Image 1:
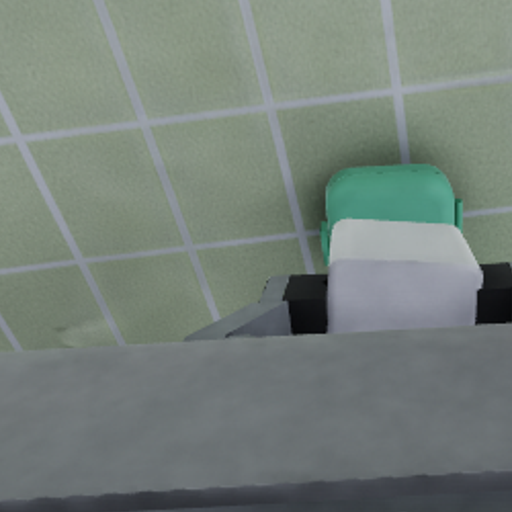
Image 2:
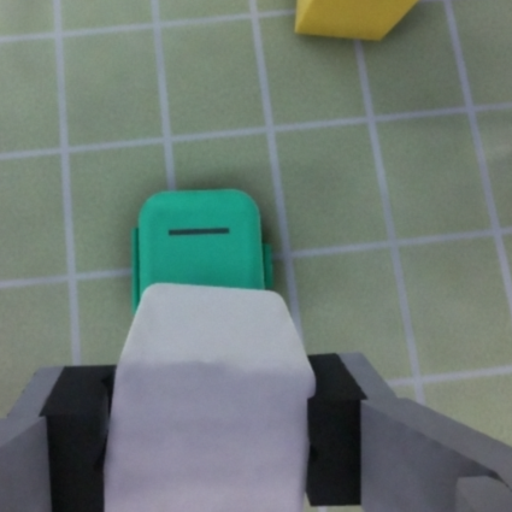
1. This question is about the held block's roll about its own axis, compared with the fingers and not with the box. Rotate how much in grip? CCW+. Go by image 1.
+7.3°

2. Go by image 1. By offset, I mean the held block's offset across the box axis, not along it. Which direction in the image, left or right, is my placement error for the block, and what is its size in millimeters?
Left, 0.7 mm

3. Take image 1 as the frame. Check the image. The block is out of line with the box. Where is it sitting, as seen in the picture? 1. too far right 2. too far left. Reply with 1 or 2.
2

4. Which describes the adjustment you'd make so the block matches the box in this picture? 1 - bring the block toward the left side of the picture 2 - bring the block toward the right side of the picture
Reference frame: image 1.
2

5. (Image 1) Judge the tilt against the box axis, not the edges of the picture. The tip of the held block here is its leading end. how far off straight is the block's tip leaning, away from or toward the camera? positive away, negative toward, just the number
+11.3°

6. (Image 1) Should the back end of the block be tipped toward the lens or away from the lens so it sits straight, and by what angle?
Away from the lens, 11.3°

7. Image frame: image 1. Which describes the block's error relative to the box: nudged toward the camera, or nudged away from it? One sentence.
It's nudged toward the camera.

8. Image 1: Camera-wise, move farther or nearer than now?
Farther

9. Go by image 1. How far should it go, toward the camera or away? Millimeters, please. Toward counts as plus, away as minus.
-16.0 mm

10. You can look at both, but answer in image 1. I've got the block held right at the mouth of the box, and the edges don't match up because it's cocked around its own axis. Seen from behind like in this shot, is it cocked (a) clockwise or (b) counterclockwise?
a

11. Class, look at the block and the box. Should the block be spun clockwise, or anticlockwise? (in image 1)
anticlockwise
